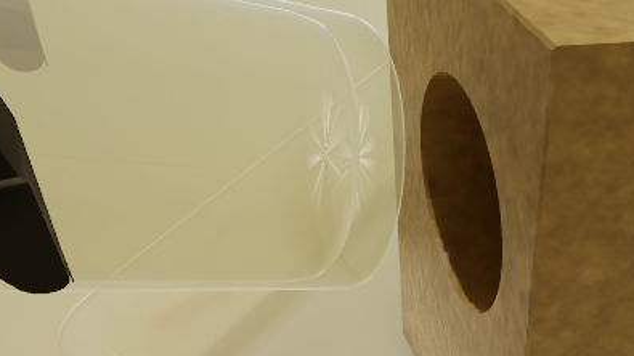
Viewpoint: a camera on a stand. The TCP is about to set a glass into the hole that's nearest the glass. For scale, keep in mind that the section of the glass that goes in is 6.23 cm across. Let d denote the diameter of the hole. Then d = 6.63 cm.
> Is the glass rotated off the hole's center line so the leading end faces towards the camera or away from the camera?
away

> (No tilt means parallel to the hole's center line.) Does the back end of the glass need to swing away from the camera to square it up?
Yes

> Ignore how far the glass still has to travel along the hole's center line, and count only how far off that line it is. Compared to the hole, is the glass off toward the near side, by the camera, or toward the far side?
Toward the near side, 20.1 mm.

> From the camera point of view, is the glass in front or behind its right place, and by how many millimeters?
In front, 20.1 mm

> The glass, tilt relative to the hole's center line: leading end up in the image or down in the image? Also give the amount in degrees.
down, 10.9°

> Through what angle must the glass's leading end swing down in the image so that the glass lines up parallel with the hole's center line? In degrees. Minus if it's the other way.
-10.9
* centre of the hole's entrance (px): x=457, y=197
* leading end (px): x=359, y=158
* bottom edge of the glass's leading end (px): x=360, y=283
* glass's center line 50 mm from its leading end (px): x=111, y=134
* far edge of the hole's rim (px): x=426, y=198
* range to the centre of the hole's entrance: 22.3 cm
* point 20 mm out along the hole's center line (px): x=386, y=207
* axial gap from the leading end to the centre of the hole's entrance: 28.2 mm
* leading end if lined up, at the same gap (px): x=354, y=211
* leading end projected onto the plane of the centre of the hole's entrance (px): x=472, y=145
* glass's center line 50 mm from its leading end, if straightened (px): x=118, y=184
